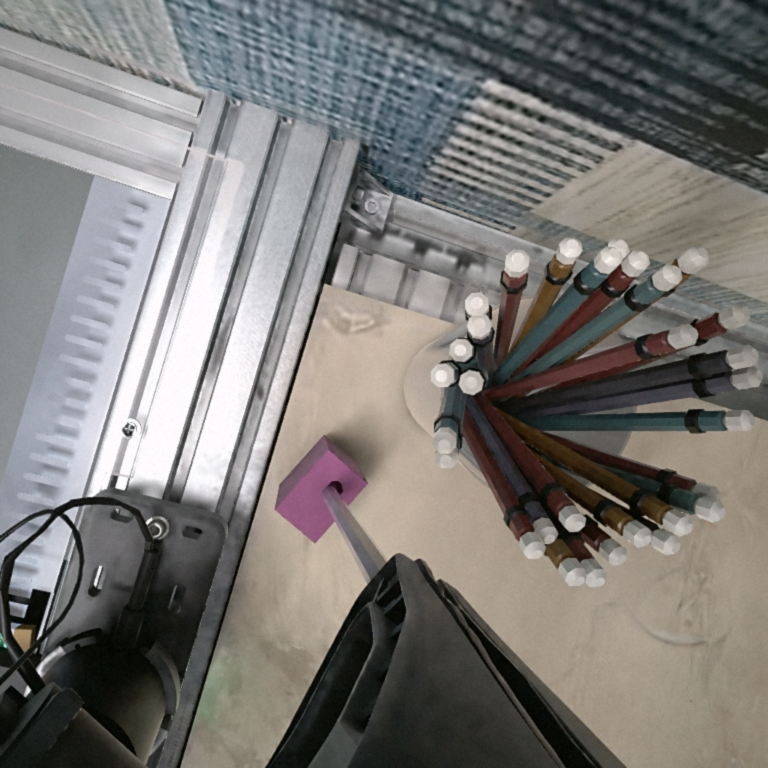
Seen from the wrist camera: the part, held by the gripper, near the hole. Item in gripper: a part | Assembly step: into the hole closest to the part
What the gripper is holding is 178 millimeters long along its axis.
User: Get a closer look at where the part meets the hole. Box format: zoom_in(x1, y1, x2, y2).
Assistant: zoom_in(270, 430, 370, 530)
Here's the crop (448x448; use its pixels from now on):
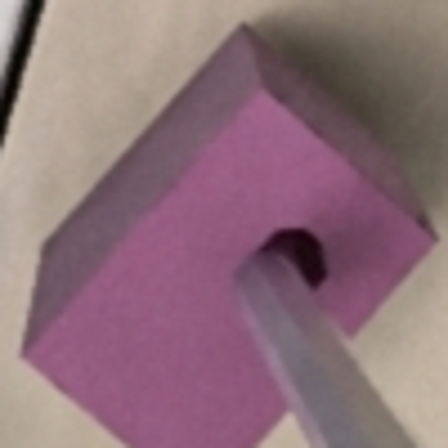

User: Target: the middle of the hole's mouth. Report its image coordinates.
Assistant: [291, 264]

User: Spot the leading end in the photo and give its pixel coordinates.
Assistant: [264, 282]

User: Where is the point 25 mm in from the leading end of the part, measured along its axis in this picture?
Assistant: [286, 319]

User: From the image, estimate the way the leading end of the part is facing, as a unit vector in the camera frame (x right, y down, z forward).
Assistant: [-0.19, 0.05, 0.98]

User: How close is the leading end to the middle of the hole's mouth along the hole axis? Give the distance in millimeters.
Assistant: Can't tell exactly when looking along the axis: roughly 0 to 15 mm. A side view would help.

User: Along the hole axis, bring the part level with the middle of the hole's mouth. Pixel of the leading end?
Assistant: [262, 276]

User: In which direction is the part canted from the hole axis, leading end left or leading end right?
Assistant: left

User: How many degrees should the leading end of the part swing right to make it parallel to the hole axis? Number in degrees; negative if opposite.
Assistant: 2

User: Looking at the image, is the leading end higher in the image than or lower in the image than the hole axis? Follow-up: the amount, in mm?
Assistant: 1.2 mm lower

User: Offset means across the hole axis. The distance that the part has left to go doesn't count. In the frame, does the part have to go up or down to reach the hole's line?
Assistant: It has to go up in the frame.

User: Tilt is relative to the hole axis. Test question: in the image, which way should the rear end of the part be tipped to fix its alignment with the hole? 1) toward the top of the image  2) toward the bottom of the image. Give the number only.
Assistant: 2
